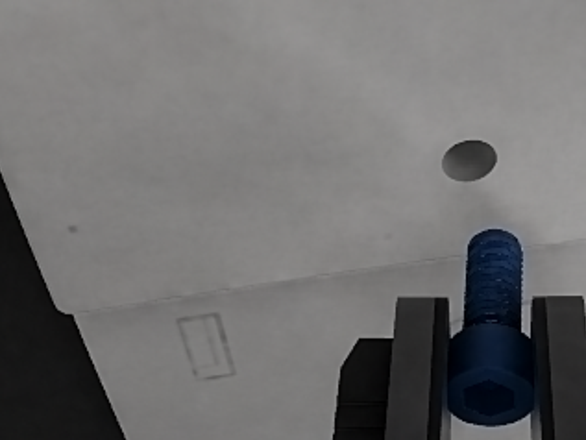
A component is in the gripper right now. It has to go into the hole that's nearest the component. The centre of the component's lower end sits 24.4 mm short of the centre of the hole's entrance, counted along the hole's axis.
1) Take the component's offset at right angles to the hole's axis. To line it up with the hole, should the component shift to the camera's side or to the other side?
the other side
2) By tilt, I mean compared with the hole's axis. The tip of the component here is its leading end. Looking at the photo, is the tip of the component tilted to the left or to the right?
To the right.
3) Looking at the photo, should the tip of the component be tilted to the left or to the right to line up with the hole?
To the left.
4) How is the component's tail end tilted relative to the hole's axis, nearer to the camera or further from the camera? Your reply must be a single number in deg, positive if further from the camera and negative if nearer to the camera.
-4
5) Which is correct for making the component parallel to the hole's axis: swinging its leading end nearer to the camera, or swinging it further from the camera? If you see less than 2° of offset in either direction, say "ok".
Nearer
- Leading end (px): [495, 248]
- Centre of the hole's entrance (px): [469, 161]
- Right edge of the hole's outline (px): [496, 155]
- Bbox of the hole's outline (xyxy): [442, 141, 496, 182]
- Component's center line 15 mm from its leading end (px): [492, 324]
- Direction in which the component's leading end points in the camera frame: [0.01, -0.78, 0.62]
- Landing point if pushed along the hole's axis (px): [468, 142]
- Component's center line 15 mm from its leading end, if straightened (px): [514, 325]
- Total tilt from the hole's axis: 12°
